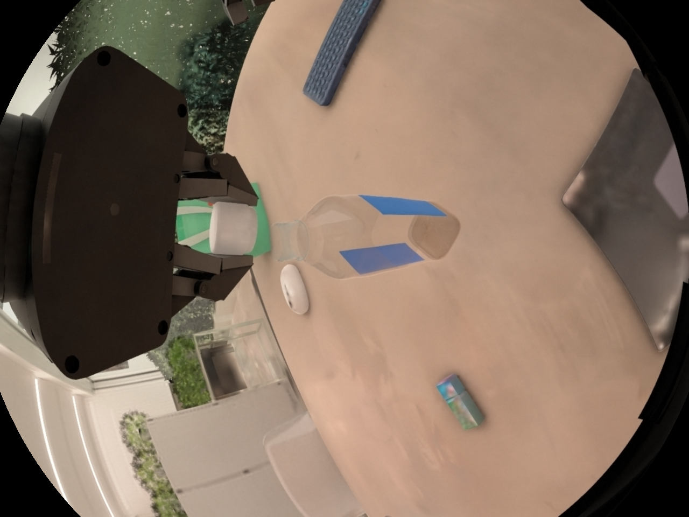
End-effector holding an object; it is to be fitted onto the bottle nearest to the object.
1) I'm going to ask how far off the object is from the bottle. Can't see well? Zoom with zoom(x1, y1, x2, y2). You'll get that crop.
zoom(210, 190, 310, 290)
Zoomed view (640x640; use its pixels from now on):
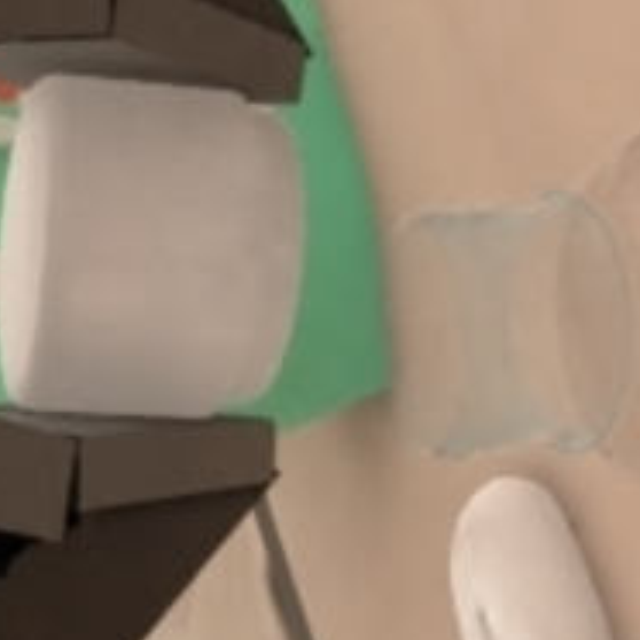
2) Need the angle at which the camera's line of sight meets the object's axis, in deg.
73
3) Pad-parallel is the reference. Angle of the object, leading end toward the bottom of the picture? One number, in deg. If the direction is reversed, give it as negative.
0
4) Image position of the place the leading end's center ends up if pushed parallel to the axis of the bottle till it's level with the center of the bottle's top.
[424, 245]
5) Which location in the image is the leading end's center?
[258, 256]
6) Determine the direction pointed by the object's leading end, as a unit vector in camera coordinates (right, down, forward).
[0.78, 0.03, 0.63]
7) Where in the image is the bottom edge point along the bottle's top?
[439, 462]
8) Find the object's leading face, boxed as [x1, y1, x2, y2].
[217, 110, 306, 404]
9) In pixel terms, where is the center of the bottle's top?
[428, 334]
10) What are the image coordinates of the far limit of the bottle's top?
[381, 335]
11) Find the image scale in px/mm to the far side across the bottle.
3.8
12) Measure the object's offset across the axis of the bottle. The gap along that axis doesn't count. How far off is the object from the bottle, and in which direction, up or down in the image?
9.3 mm up
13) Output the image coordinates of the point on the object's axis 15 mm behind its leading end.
[114, 246]
